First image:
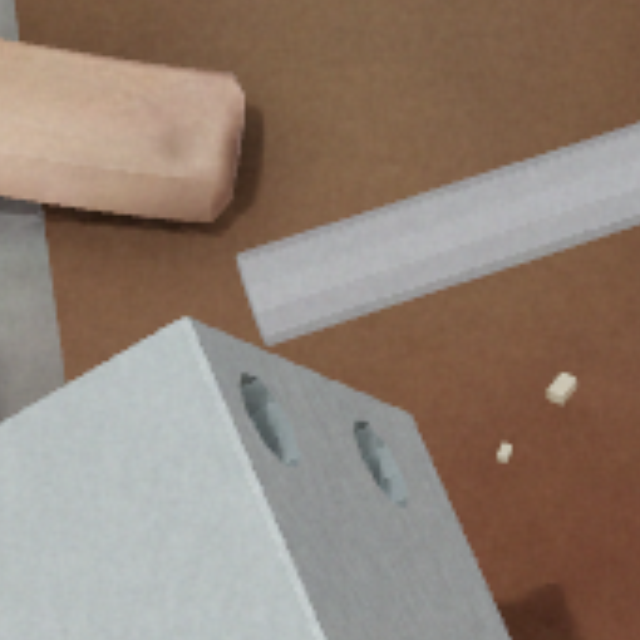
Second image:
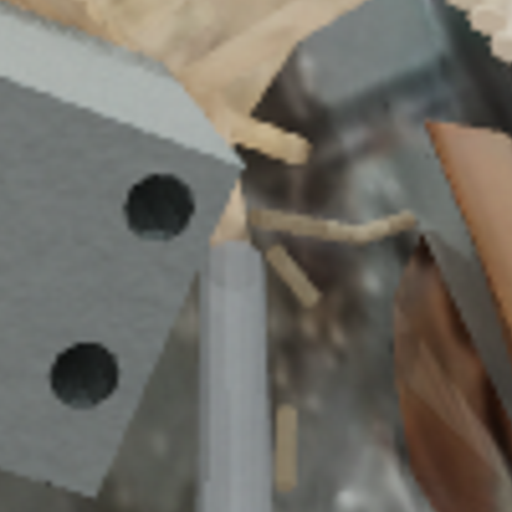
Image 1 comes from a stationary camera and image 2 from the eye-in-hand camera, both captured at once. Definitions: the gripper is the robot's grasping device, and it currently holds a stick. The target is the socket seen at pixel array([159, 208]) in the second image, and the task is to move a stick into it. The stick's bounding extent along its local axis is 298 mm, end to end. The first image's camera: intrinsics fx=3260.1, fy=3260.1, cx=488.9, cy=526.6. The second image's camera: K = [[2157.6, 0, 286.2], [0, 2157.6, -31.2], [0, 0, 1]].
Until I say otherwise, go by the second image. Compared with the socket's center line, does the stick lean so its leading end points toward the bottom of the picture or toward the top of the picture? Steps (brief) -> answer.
Leading end at (232, 265)
30 mm back along its center line: (234, 441)
If it were straight, that would be at (302, 369)
The difference has a component of 71.7 px toward the bottom of the picture
At about 9.5 px/mm, that's 71.7 / 9.5 = 7.5 mm
Its back end leans asin(7.5 / 30) = 14° that way, so its leading end points toward the top of the picture
Answer: Up
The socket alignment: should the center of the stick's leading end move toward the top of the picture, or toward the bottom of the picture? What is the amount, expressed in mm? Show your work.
Leading end at (232, 265), socket at (159, 208)
Gap along the axis ≈ 1.3 mm
Pushed straight in, it lands at (230, 261)
Its miss has a component of 59.5 px toward the bottom of the picture
Scale that way ≈ 8.58 px/mm
Offset = 59.5 / 8.58 = 6.9 mm
Answer: 6.9 mm up
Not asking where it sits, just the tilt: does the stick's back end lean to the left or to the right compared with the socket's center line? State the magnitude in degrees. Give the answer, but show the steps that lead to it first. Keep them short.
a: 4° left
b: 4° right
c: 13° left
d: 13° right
Leading end at (232, 265)
30 mm back along its center line: (234, 441)
If it were straight, that would be at (302, 369)
The difference has a component of 64.8 px to the left
At about 9.93 px/mm, that's 64.8 / 9.93 = 6.5 mm
Its back end leans asin(6.5 / 30) = 13° that way, so its leading end points to the right
Answer: c
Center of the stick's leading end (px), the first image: (250, 300)
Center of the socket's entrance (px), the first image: (269, 420)
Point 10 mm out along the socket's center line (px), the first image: (385, 354)
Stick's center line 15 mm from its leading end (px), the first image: (442, 238)
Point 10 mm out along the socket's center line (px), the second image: (177, 237)
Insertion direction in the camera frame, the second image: [-0.25, -0.21, 0.94]
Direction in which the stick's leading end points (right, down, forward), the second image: [-0.03, -0.46, 0.89]
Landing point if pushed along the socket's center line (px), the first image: (236, 309)
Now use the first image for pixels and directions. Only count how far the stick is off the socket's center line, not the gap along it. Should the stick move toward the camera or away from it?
toward
